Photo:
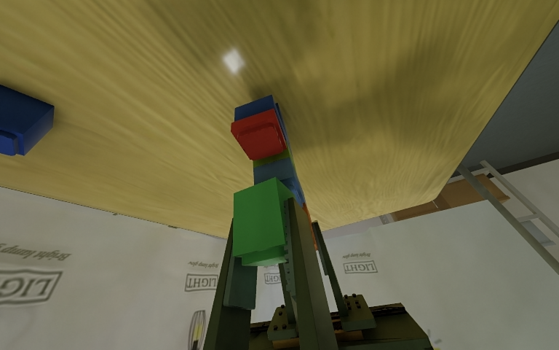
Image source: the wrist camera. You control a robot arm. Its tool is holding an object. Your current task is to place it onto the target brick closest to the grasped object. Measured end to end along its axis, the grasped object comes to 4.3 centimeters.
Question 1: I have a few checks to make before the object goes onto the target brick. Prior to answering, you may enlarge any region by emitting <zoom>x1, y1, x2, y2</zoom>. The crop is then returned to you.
<zoom>120, 70, 360, 310</zoom>
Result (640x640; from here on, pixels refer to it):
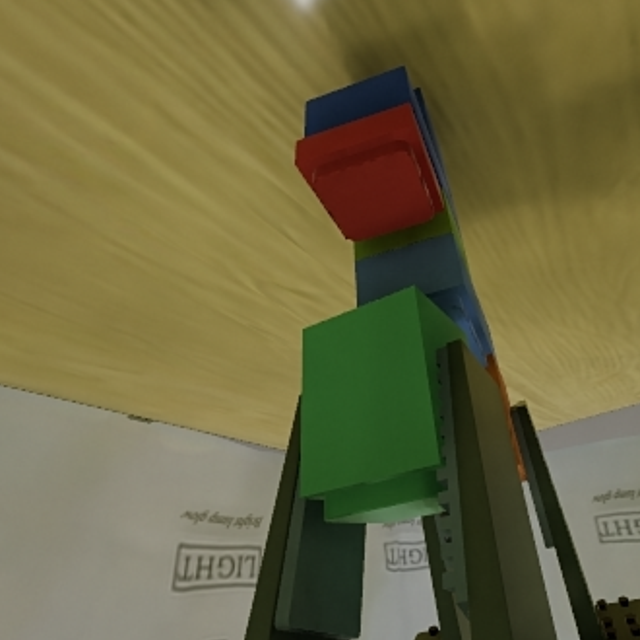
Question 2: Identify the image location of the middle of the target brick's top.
[377, 201]
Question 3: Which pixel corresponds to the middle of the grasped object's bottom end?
[389, 331]
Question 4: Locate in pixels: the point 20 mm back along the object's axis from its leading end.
[397, 404]
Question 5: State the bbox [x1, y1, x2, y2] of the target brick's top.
[307, 148, 437, 245]
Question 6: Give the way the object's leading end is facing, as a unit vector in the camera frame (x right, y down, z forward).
[-0.13, -0.83, 0.54]
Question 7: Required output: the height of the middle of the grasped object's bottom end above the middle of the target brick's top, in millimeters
29.5
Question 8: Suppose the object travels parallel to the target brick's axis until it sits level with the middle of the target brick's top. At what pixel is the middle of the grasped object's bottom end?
[381, 246]
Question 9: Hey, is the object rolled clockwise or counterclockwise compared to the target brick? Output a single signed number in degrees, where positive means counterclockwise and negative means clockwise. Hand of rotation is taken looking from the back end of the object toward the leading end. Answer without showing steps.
11
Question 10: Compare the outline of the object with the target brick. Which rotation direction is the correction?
Clockwise
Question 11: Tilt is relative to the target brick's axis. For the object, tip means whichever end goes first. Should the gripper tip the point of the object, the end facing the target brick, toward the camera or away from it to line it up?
Away from it
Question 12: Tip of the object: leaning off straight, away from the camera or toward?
Toward
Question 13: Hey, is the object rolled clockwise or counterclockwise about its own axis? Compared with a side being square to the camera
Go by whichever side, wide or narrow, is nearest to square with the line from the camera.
Counterclockwise
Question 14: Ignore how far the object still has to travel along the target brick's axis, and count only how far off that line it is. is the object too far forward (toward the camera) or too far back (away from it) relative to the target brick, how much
too far back, 18.6 mm
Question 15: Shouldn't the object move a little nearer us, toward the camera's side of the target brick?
Yes
